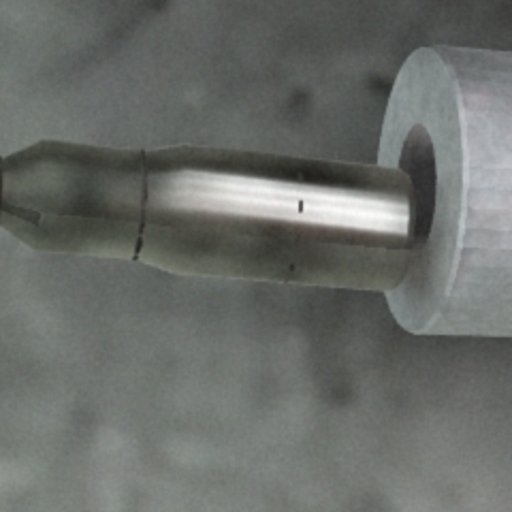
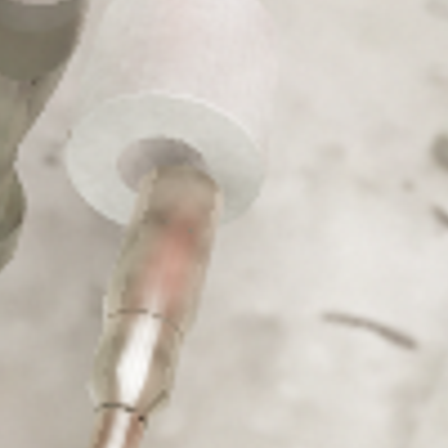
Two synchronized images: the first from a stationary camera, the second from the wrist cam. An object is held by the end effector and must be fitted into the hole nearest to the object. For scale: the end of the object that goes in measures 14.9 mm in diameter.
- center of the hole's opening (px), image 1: (415, 190)
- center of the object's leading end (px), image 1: (399, 230)
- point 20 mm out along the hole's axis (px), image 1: (248, 180)
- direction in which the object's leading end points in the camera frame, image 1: [0.93, 0.06, 0.35]
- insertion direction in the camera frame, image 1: [0.92, 0.01, 0.39]
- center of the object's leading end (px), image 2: (181, 192)
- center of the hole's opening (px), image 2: (162, 170)
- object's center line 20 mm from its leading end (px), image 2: (157, 282)
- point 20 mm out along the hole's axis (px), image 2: (144, 260)
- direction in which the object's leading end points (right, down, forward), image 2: [0.30, -0.77, 0.56]
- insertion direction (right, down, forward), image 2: [0.24, -0.78, 0.58]
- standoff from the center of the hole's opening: 0.17 cm
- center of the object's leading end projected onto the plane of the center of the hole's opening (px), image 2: (183, 185)
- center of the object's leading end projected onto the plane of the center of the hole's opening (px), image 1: (413, 231)

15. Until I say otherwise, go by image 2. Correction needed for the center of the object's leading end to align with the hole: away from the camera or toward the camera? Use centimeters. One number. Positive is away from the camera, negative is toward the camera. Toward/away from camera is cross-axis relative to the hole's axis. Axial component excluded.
-0.28

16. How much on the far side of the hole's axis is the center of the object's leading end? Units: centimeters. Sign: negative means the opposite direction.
0.28

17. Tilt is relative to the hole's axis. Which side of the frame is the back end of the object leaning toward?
Left

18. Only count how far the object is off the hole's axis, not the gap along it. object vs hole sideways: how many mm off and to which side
3.9 mm, right

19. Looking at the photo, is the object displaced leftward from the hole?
No
